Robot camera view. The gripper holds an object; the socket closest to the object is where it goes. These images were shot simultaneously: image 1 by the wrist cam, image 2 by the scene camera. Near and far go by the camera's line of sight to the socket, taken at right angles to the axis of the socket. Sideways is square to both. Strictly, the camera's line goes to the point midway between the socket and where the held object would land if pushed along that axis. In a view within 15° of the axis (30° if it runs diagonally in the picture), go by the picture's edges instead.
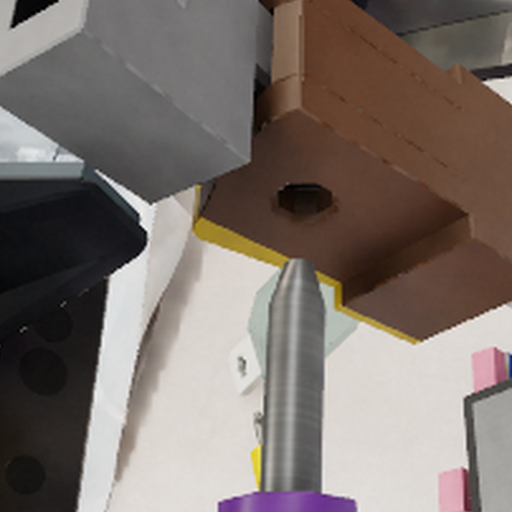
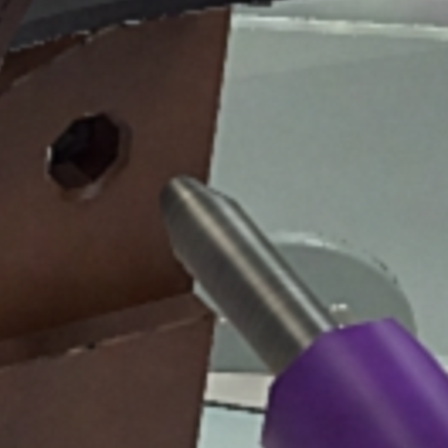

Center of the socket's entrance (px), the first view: (304, 203)
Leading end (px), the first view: (299, 263)
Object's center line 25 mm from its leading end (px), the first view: (291, 460)
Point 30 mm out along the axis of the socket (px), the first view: (301, 412)
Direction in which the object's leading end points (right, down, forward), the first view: [-0.02, -0.92, 0.40]
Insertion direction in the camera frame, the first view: [-0.05, -0.87, 0.49]
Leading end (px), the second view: (176, 191)
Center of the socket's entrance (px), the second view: (88, 156)
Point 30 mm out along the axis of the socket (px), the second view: (273, 330)
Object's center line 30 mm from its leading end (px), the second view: (342, 394)
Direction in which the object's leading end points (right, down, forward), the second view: [-0.41, -0.57, 0.72]
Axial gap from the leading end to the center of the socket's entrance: 11 mm
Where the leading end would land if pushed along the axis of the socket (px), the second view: (108, 129)
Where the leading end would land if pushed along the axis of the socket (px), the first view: (300, 189)
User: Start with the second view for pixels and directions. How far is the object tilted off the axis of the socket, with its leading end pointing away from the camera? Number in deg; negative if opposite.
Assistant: 1
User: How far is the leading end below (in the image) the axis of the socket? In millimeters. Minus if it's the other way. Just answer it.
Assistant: -3
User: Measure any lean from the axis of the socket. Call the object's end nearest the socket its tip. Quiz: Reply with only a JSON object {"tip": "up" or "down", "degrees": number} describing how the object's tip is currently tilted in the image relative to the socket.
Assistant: {"tip": "up", "degrees": 6}
